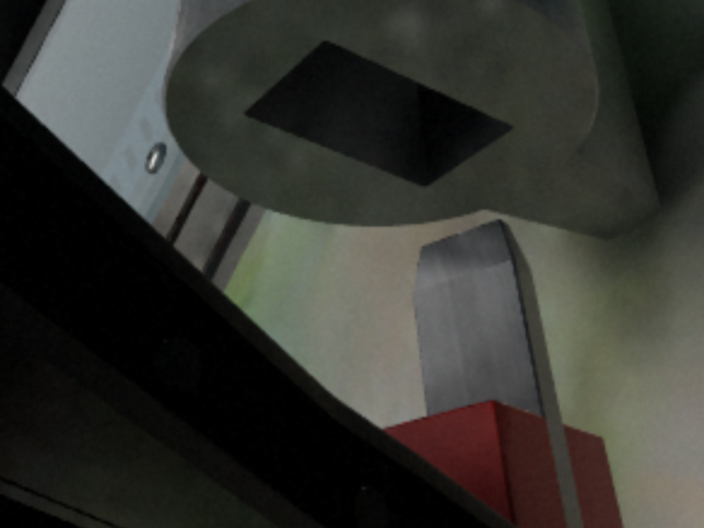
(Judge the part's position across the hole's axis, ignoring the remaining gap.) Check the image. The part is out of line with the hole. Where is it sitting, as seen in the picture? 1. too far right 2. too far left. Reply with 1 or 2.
1

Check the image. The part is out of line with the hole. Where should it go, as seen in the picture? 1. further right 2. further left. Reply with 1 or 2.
2

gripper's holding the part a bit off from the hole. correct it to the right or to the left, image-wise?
to the left

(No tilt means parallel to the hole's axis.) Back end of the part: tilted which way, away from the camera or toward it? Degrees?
Away from the camera, 6°

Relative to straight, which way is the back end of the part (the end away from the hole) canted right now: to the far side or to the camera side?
Far side

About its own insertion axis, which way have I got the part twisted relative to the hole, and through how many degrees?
Clockwise, through 18 degrees.

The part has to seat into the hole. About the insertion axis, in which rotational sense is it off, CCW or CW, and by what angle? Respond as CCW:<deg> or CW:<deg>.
CW:18

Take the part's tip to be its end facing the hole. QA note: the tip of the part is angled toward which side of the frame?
Left

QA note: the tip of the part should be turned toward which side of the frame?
Right

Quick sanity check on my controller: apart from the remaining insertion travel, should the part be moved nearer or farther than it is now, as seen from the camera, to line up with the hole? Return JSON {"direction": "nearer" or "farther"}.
{"direction": "nearer"}

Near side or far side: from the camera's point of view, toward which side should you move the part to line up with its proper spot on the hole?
Near side
